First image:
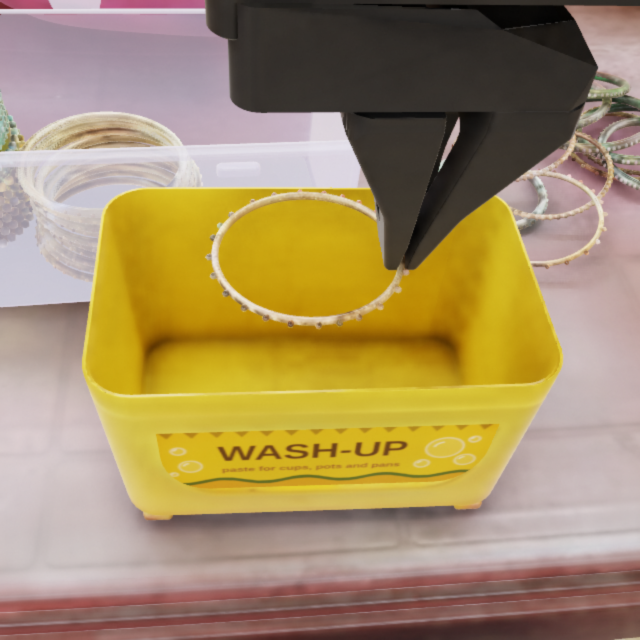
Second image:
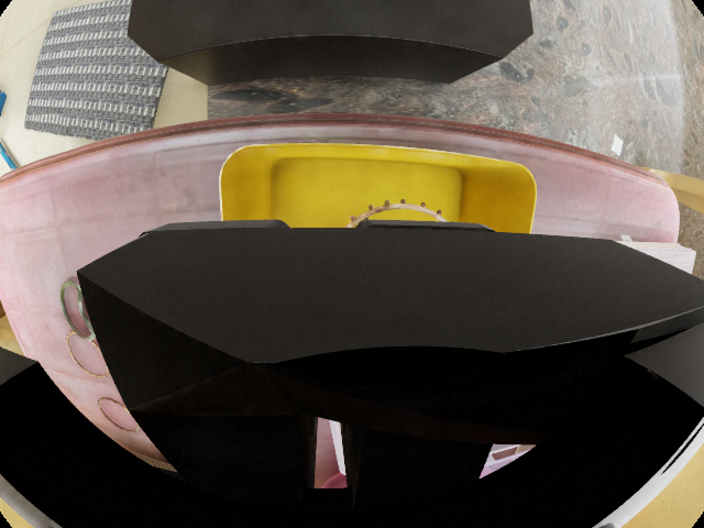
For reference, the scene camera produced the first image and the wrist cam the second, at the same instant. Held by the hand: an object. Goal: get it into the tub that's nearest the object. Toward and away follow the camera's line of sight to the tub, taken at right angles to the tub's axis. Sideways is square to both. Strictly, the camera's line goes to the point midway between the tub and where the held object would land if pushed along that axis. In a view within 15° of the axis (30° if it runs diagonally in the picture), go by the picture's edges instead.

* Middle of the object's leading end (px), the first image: [308, 257]
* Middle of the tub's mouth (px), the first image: [318, 279]
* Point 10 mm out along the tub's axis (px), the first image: [320, 253]
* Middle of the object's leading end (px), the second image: [397, 274]
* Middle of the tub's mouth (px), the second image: [389, 257]
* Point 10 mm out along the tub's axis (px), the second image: [394, 267]
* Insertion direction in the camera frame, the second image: [-0.07, -0.36, 0.93]
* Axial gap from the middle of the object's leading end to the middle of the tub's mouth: 3.6 mm
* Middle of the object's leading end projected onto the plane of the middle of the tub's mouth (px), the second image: [395, 271]
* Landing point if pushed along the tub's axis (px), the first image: [307, 266]

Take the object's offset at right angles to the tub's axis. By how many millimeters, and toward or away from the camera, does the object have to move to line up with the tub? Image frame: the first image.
5.1 mm toward the camera.

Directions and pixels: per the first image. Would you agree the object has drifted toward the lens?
No

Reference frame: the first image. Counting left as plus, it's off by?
3.3 mm

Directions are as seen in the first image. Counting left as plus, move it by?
-3.3 mm

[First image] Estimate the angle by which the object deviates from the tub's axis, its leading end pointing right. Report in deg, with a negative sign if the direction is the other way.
0
